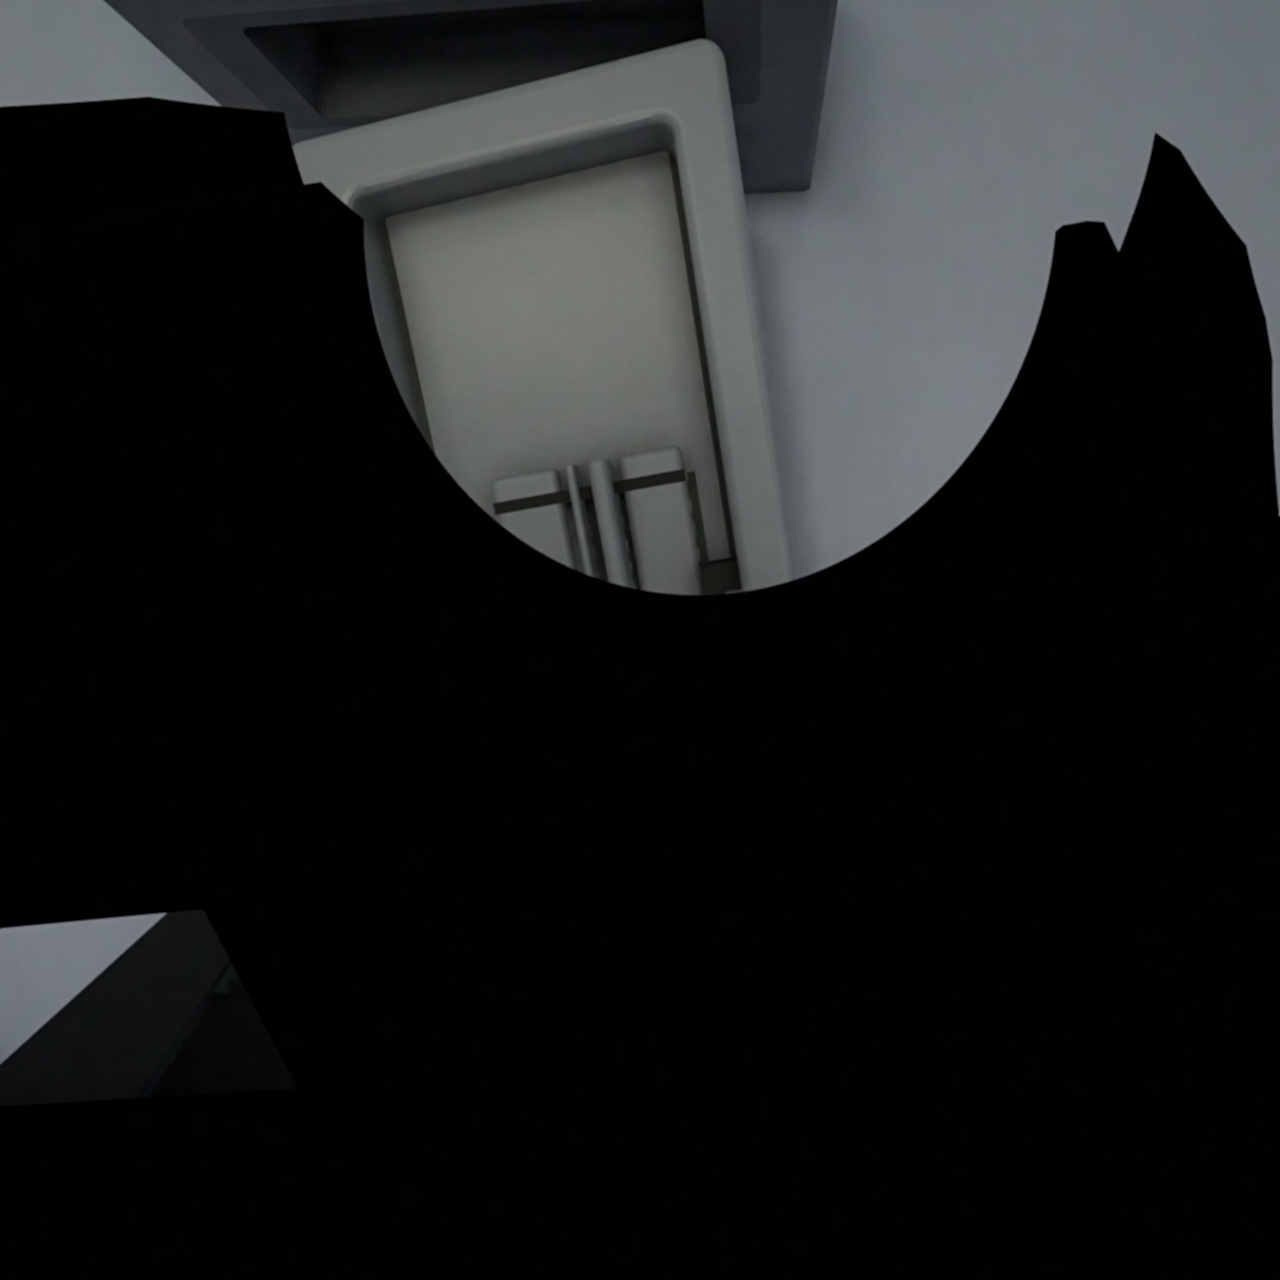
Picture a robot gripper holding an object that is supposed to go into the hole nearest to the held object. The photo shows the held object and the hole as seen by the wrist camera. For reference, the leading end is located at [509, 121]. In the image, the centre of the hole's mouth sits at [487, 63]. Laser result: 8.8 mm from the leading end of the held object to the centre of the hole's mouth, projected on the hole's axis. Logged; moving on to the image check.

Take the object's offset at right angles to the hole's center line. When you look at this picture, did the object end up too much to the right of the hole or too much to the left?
right
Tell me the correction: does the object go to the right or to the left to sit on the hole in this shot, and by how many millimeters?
To the left, 3 millimeters
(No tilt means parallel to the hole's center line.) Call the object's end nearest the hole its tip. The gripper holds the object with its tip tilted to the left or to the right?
The tip is tilted to the left.
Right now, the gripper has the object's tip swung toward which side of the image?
Left
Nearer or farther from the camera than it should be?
nearer
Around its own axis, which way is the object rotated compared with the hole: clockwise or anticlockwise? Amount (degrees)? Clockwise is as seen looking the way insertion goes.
clockwise, 1°
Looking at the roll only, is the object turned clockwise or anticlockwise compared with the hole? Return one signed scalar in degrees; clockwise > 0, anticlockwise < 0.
1
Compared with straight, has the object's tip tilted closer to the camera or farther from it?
Closer to the camera.
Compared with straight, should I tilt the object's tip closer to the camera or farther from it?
Farther from the camera.
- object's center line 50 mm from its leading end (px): [577, 492]
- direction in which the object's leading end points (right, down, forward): [-0.17, -0.97, -0.17]
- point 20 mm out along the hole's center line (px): [485, 215]
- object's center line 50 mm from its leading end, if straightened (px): [504, 495]
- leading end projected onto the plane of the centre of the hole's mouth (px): [510, 53]
